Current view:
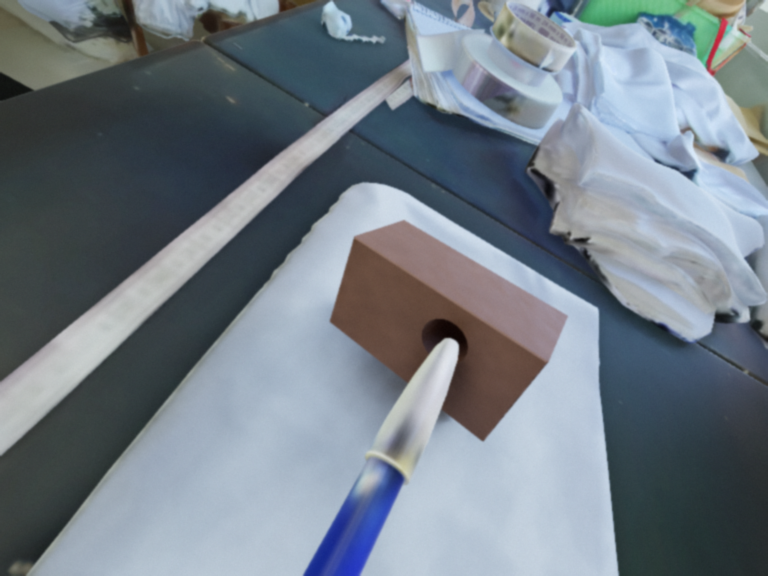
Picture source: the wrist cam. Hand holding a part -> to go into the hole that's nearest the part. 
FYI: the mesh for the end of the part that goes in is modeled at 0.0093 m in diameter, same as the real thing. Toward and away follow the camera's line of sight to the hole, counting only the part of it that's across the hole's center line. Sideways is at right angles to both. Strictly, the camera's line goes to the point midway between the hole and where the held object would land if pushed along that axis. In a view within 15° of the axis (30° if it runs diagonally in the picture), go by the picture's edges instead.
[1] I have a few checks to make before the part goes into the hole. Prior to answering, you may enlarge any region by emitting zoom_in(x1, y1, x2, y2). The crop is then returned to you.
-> zoom_in(350, 260, 540, 450)
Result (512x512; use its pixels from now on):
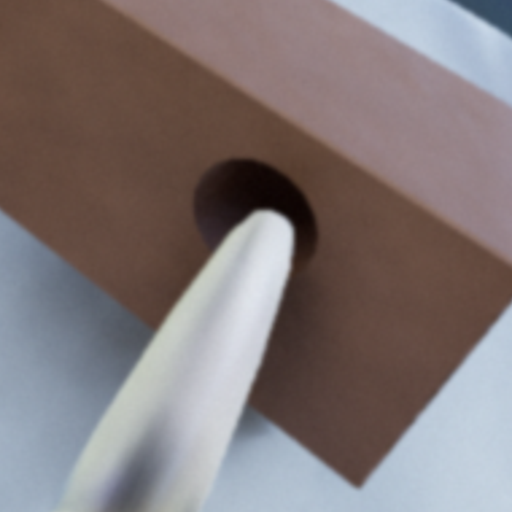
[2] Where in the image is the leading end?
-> (273, 223)
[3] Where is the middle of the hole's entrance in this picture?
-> (252, 221)
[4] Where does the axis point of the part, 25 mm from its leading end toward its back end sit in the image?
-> (163, 437)
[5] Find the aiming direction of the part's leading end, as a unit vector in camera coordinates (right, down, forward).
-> [0.48, -0.59, 0.65]
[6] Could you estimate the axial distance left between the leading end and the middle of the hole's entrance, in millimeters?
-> 3.4 mm
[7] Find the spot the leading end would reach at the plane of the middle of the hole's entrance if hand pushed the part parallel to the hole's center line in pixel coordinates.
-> (287, 208)
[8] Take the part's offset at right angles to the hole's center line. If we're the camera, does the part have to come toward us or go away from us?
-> away from us
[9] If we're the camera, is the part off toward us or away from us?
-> toward us
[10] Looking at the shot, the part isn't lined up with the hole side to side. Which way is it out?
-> Right
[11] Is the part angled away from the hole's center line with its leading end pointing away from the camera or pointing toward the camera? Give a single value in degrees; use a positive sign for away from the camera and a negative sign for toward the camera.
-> -13
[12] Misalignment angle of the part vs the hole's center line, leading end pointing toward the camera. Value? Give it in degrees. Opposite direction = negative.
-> 13
